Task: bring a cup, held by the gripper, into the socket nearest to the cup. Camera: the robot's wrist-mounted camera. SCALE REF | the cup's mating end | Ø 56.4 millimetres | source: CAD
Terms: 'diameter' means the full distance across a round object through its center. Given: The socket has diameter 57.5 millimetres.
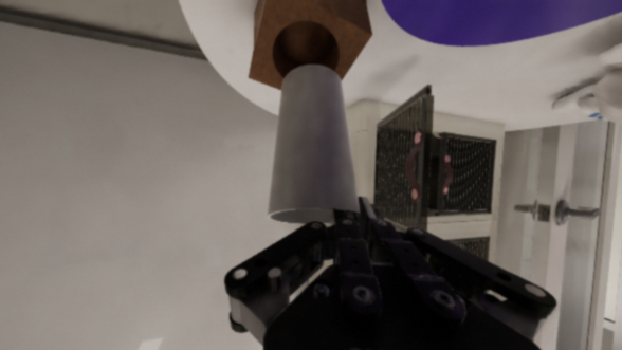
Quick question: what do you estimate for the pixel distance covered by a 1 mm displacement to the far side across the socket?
1.1
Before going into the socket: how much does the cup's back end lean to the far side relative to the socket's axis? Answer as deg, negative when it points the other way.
9
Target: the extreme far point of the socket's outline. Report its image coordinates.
x=305, y=86
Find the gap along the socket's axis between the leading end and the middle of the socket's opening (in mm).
24.6 mm
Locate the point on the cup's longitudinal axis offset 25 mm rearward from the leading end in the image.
x=312, y=114
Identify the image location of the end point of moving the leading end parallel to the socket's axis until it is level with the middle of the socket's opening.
x=312, y=70
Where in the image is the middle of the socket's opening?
x=305, y=58
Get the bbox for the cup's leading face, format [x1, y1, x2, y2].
[282, 64, 342, 108]
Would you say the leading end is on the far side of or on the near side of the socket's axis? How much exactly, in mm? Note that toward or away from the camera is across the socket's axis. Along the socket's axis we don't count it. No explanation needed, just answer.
Far side, 11.4 mm
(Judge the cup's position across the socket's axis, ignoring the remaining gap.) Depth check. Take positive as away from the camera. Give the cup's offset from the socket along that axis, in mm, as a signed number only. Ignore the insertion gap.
+11.4
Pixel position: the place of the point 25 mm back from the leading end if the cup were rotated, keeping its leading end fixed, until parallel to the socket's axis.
x=312, y=110
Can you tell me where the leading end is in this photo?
x=312, y=89
